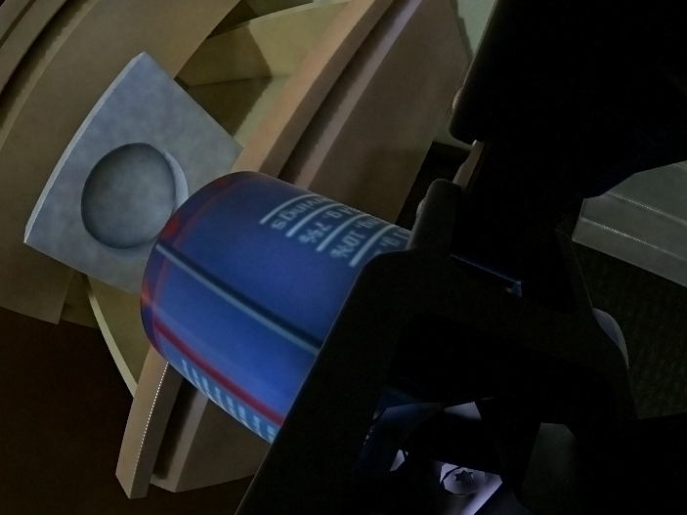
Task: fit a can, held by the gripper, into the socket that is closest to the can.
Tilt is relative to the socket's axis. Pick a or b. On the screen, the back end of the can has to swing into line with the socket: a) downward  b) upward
b

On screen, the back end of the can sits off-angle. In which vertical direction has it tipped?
Down

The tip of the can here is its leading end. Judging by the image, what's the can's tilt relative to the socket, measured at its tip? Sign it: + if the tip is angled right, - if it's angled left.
-10.1°
